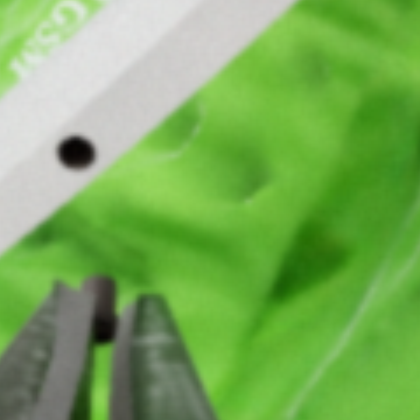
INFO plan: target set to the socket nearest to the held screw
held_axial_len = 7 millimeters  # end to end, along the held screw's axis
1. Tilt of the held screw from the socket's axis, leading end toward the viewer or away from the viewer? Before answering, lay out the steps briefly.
If it were straight, the held screw would be seen about 35° from end-on
It's seen about 45° from end-on
Its tail end leans 45 - 35 = 10° away from the viewer, so its leading end points toward the viewer
Answer: toward
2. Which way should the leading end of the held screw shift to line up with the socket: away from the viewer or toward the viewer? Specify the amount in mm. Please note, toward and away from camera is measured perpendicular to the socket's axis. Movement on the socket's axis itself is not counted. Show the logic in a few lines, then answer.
Leading end at (98, 287), socket at (76, 153)
Gap along the axis ≈ 9.1 mm
Pushed straight in, it lands at (104, 243)
Its miss has a component of 84.9 px away from the viewer
Scale that way ≈ 7.34 px/mm
Offset = 84.9 / 7.34 = 11.6 mm
Answer: 11.6 mm toward
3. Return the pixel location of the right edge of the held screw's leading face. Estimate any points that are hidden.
(117, 289)
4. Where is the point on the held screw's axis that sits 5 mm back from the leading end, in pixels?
(98, 319)
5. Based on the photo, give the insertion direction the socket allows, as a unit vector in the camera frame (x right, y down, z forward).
[0.04, -0.49, 0.87]
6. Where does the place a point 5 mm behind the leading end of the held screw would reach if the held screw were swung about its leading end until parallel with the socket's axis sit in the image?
(95, 313)
